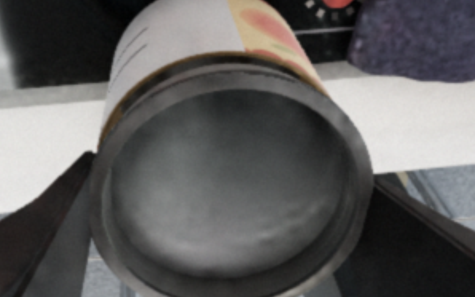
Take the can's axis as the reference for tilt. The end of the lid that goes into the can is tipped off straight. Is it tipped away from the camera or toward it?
away

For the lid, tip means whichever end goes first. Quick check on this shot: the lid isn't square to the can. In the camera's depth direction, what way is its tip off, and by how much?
Away from the camera, 5°

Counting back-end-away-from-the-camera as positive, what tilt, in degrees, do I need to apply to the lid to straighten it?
5 degrees

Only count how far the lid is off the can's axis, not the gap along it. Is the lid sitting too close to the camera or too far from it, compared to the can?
Too close
